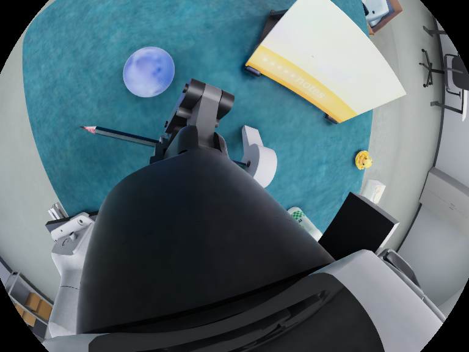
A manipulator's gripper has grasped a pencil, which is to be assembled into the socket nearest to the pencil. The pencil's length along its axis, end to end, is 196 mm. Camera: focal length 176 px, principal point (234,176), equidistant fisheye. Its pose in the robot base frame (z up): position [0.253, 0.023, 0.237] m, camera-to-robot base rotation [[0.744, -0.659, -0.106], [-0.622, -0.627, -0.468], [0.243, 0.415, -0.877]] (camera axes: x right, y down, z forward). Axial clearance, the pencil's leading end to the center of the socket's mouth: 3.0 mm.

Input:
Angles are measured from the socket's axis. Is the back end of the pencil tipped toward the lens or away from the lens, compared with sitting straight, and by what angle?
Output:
Toward the lens, 9°
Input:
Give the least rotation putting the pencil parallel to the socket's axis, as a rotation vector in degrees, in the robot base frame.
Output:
[-8, -4, 3]
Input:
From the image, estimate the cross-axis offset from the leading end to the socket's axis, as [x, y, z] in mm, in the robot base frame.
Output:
[4.5, 2.6, 1.2]
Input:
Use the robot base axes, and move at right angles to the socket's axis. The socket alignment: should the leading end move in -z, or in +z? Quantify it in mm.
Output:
Can't tell exactly from this view: somewhere between 7.0 mm -z and 4.0 mm +z. I'd look again from closer, or from another side.
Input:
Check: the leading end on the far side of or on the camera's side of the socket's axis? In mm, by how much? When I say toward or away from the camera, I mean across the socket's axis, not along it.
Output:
Unclear from this view: somewhere between 2.0 mm to the camera's side and 11.0 mm to the far side. I'd look again from closer, or from another side.
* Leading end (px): (244,166)
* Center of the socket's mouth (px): (248,163)
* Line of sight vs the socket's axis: 66°
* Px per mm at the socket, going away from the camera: 0.3
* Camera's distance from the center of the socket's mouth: 21.8 cm
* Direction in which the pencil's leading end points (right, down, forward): [0.84, 0.19, 0.50]
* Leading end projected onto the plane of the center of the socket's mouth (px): (246,167)
